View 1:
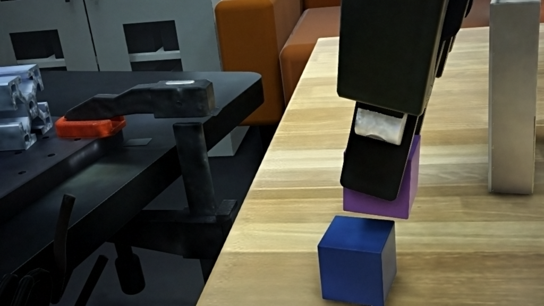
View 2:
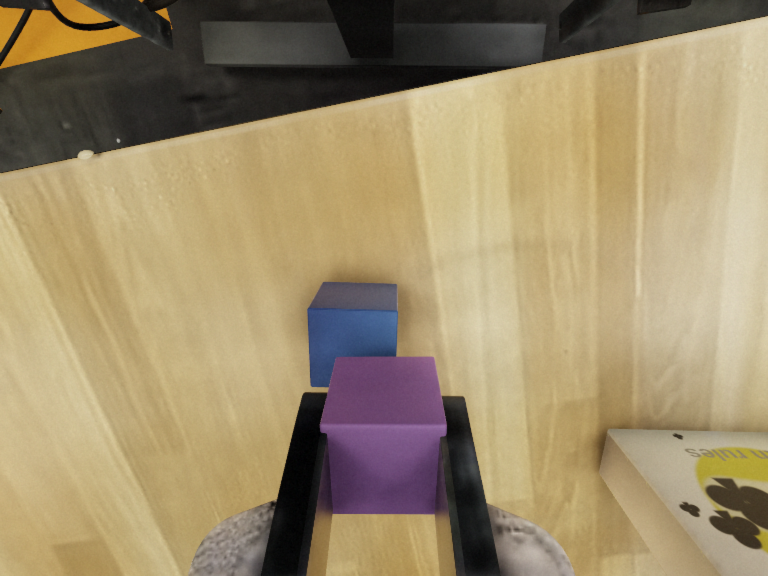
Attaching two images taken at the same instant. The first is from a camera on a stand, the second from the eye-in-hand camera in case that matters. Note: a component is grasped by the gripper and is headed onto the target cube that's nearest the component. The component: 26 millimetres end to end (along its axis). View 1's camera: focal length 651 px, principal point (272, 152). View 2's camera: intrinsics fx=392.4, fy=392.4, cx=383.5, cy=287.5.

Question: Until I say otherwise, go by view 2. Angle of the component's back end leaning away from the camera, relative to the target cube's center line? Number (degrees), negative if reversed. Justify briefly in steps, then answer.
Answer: If it were straight, the component would be seen about 34° from end-on
It's seen about 38° from end-on
Its back end leans 38 - 34 = 4° further from the camera, so its leading end points nearer to the camera
Final answer: 4
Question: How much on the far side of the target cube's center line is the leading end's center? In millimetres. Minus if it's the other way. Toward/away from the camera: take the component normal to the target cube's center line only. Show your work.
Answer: View 2: leading end at (385, 395), target cube at (352, 350)
View 1: leading end at (381, 200), target cube at (356, 232)
Let g be the gap along the axis, d the offset away from view 2's camera, and s the offset to the right in view 2
s ≈ 10.7 mm
In view 2 it looks 9.9 mm out along the axis: 0.47 g + 0.88 d - 0.09 s = 9.9
In view 1 it looks 12.2 mm out along the axis: 0.87 g - 0.19 d + 0.46 s = 12.2
Solving: g = 9.9 mm, d = 7.1 mm
Final answer: 7.1
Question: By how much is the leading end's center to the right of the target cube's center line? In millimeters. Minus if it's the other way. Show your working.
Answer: Leading end at (385, 395), target cube at (352, 350)
Gap along the axis ≈ 9.9 mm
Pushed straight on, it lands at (386, 376)
Its miss has a component of 36.7 px to the right
Scale that way ≈ 3.43 px/mm
Offset = 36.7 / 3.43 = 10.7 mm
Final answer: 10.7
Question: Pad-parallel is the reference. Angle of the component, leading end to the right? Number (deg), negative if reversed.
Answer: 0
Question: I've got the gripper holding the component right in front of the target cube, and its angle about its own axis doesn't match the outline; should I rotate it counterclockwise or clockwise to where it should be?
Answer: Rotate it 2° clockwise.
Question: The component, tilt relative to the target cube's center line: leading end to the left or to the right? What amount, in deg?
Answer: Left, 1 degree
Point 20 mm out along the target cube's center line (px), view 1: (353, 187)
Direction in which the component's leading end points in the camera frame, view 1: [0.04, 0.91, 0.40]
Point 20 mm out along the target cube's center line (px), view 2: (344, 389)
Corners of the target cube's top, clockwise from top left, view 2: (306, 307), (398, 310), (395, 391), (309, 388)
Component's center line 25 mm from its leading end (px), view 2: (383, 471)
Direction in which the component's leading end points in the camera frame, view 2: [0.02, -0.38, 0.92]
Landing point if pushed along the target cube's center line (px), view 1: (382, 222)
